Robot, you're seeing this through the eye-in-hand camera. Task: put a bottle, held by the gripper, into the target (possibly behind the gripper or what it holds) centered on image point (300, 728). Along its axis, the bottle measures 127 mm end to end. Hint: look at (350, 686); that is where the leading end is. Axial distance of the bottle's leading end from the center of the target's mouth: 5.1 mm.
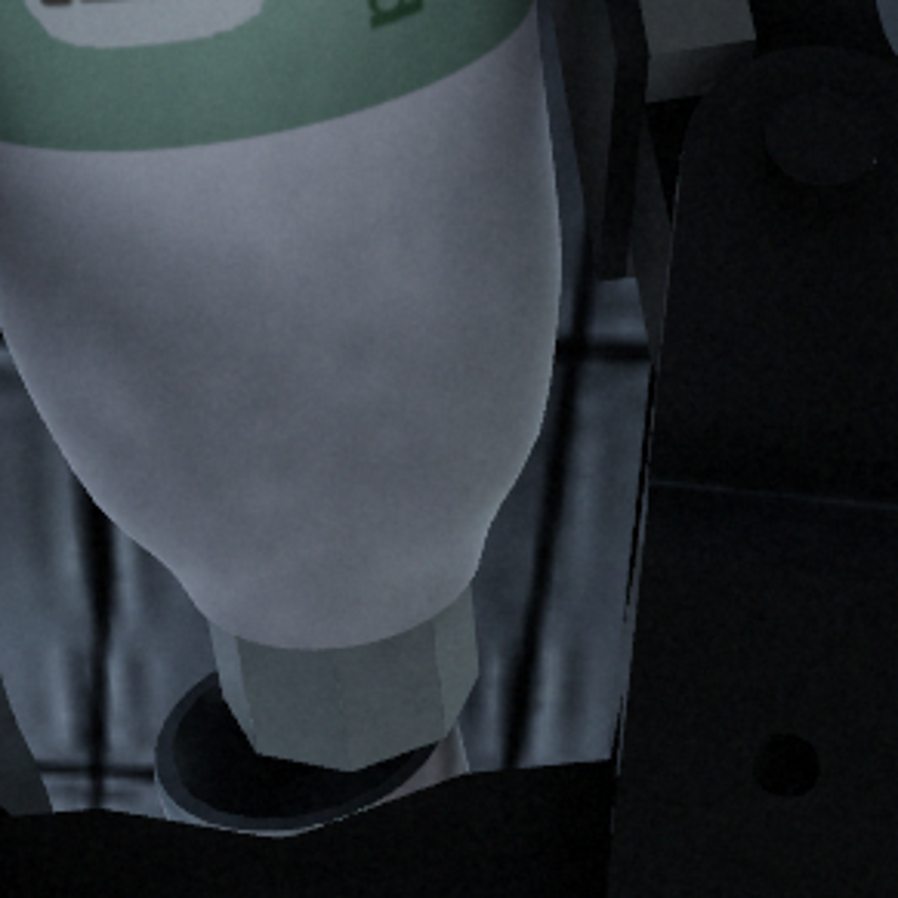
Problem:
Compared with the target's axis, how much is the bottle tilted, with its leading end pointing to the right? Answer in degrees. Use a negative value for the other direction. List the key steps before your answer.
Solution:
Leading end at (350, 686)
50 mm back along its center line: (248, 82)
If it were straight, that would be at (179, 90)
The difference has a component of 67.7 px to the right
At about 15.54 px/mm, that's 67.7 / 15.54 = 4.4 mm
Its tail end leans asin(4.4 / 50) = 5° that way, so its leading end points to the left
=> -5
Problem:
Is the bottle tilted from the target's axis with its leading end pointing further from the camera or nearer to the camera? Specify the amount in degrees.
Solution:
2° further
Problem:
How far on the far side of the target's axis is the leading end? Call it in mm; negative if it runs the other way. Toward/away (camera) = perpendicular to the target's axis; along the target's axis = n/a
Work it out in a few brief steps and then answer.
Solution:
Leading end at (350, 686), target at (300, 728)
Gap along the axis ≈ 5.1 mm
Pushed straight in, it lands at (364, 735)
Its miss has a component of 25.3 px nearer to the camera
Scale that way ≈ 7.72 px/mm
Offset = 25.3 / 7.72 = 3.3 mm
=> -3.3
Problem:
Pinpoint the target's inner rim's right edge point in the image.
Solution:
(428, 690)
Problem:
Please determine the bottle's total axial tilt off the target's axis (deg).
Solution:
5
